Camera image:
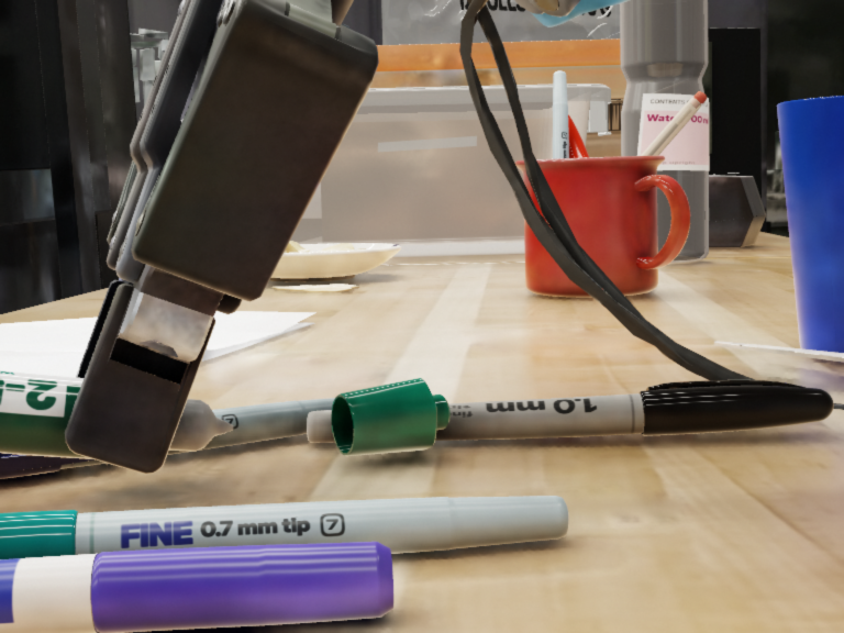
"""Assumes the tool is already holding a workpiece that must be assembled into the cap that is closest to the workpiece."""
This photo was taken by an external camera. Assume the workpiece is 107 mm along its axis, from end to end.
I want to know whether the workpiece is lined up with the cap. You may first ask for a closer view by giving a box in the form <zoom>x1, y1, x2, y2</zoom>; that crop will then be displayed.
<zoom>100, 270, 360, 530</zoom>
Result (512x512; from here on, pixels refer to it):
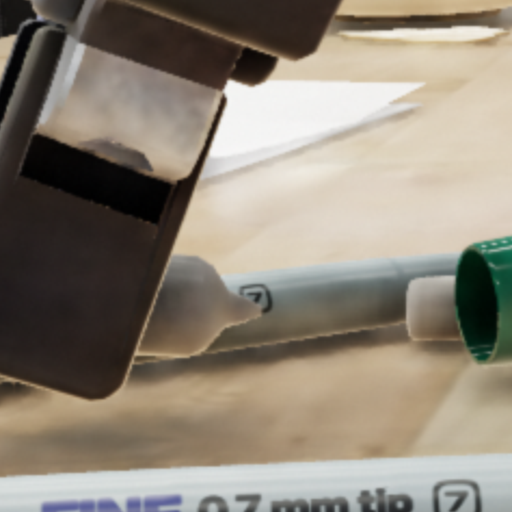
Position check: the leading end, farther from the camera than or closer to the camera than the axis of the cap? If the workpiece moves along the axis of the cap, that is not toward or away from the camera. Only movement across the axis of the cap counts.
closer
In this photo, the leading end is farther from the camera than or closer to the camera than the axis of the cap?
closer
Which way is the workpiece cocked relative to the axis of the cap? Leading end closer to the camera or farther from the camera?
closer
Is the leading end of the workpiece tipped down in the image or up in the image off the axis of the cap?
down
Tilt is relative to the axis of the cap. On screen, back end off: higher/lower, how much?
Higher, 11°
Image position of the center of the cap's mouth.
(476, 305)
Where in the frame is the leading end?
(261, 311)
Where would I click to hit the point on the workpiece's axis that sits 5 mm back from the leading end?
(219, 307)
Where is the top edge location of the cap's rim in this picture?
(471, 248)
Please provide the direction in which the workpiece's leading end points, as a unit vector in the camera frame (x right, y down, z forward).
[0.94, 0.12, 0.31]
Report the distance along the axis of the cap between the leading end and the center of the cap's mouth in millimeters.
29.1 mm
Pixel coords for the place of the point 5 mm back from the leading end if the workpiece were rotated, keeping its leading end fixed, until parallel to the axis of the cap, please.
(220, 315)
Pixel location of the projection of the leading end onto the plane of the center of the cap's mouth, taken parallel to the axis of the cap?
(487, 286)
